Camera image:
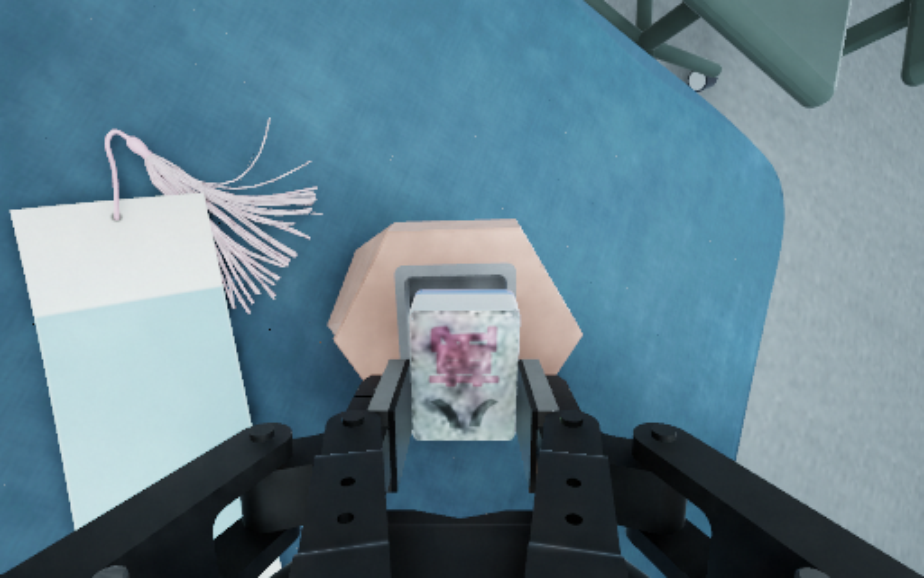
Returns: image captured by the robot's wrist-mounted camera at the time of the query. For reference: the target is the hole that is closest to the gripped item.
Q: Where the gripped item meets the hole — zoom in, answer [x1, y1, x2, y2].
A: [260, 220, 560, 520]
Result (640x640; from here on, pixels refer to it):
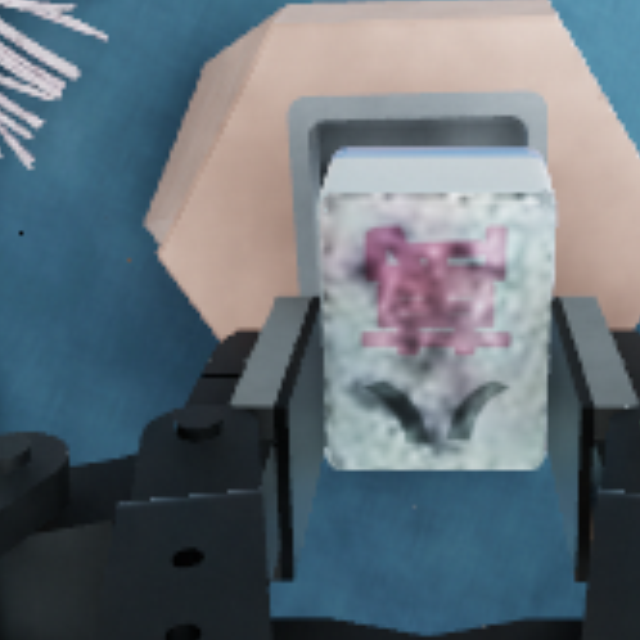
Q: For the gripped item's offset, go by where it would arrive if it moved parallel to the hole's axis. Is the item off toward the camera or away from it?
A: toward
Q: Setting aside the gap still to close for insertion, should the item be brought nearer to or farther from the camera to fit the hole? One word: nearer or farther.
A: farther
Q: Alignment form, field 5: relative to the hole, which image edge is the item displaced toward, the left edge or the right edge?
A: Right edge
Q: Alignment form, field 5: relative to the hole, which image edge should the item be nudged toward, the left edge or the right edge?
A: Left edge
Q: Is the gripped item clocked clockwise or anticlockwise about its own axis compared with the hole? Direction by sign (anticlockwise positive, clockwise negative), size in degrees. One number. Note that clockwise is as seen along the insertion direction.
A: -2
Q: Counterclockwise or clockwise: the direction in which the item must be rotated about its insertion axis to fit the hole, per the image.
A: counterclockwise
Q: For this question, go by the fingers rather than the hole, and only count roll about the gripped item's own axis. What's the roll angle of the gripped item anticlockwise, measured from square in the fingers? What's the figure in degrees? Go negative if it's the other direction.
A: 0
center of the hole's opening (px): x=421, y=250
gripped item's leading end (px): x=437, y=277
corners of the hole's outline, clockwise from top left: x=306, y=120, x=527, y=115, x=528, y=371, x=323, y=374
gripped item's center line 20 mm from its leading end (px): x=436, y=334
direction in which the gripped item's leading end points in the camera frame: [0.01, -0.28, 0.96]
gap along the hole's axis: 22 mm
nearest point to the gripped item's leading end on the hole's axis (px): x=418, y=303
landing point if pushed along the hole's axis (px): x=438, y=226
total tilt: 1°
